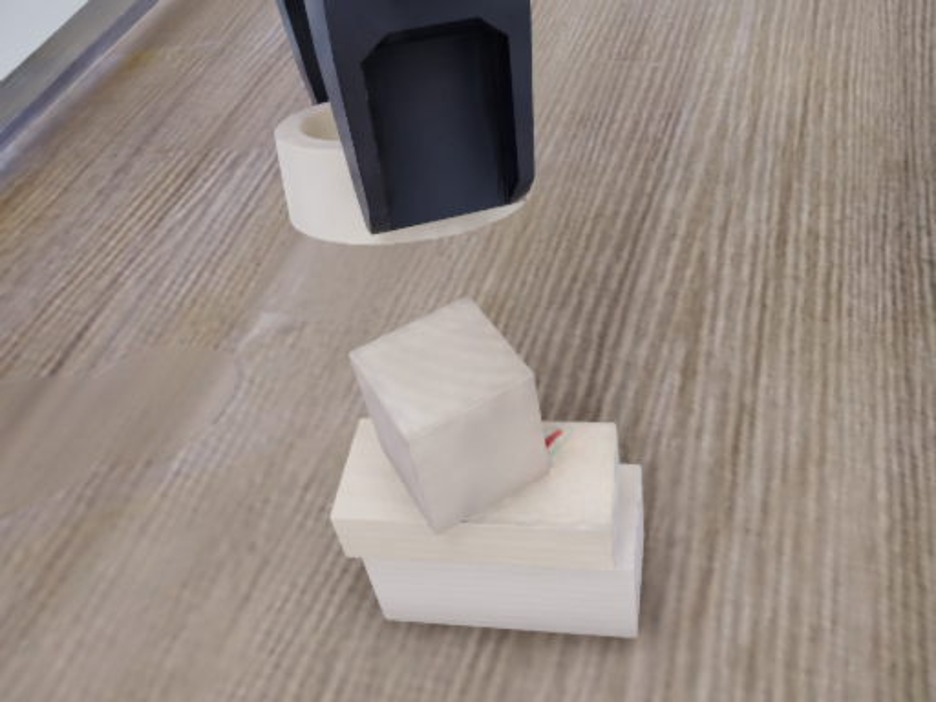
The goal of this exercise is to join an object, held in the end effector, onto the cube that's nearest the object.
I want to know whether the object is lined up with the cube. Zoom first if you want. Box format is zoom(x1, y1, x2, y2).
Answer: zoom(130, 20, 680, 570)
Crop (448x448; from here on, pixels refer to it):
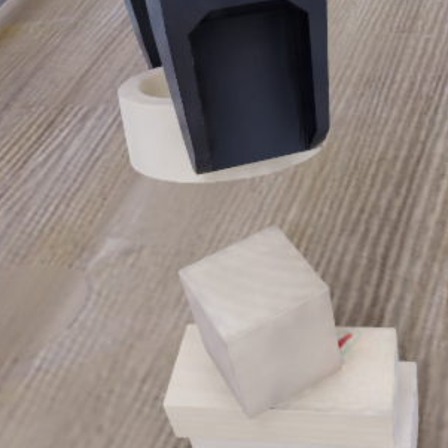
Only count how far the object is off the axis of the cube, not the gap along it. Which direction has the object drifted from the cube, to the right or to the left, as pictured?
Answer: It has drifted to the right.
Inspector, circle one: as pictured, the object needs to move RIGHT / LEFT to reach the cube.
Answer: Left
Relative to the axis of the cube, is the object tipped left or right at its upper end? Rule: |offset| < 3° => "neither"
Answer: right
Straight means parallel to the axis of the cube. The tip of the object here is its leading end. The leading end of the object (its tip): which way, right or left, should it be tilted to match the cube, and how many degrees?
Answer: Right, 6°
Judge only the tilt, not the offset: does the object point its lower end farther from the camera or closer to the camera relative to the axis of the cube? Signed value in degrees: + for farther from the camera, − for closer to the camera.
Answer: -17
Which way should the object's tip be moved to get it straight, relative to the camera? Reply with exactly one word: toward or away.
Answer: away
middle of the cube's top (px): (251, 278)
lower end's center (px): (228, 147)
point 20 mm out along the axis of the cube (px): (235, 216)
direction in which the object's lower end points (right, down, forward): [0.10, 0.89, 0.44]
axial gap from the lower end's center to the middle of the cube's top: 39 mm
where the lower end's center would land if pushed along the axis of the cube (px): (259, 275)
